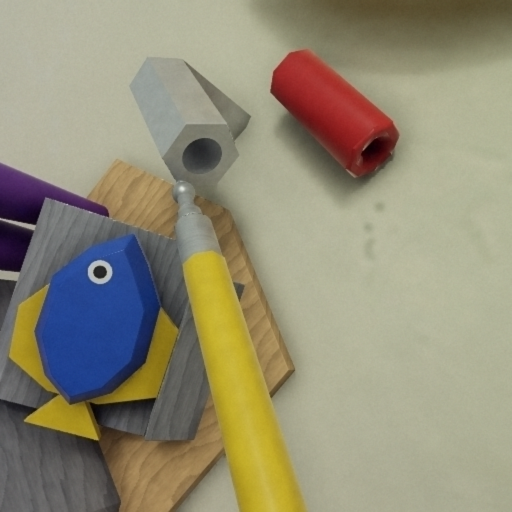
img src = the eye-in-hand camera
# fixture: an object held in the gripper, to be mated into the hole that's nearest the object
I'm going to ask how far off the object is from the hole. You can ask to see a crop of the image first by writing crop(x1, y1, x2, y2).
crop(100, 100, 260, 260)
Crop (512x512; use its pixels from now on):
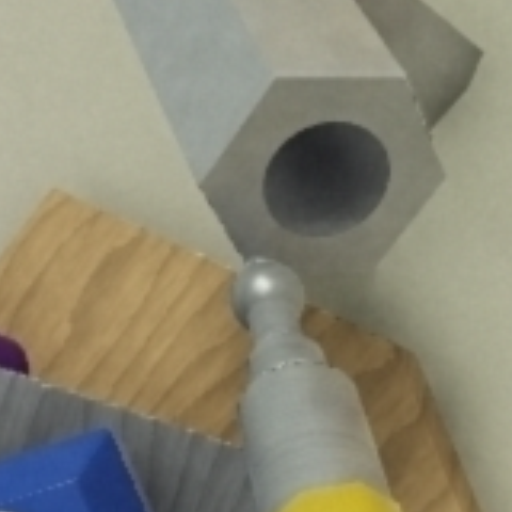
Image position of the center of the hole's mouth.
(327, 181)
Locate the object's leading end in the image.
(257, 263)
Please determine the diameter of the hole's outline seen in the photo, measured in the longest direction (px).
132 px
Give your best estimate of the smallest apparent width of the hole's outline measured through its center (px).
110 px
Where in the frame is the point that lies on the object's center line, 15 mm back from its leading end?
(291, 384)
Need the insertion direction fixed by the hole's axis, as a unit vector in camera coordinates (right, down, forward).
[-0.38, -0.67, 0.64]
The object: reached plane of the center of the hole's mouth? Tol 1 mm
yes
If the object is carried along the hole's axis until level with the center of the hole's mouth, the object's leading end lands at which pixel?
(256, 261)
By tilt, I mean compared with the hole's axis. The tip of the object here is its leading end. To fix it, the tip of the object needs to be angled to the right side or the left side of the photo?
It needs to be angled to the left side.
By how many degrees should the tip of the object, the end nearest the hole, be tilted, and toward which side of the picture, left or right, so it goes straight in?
6° to the left
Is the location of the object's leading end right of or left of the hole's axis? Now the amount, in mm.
left, 8.0 mm
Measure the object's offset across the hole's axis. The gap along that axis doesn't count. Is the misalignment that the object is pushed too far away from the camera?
Yes
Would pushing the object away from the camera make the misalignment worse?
Yes
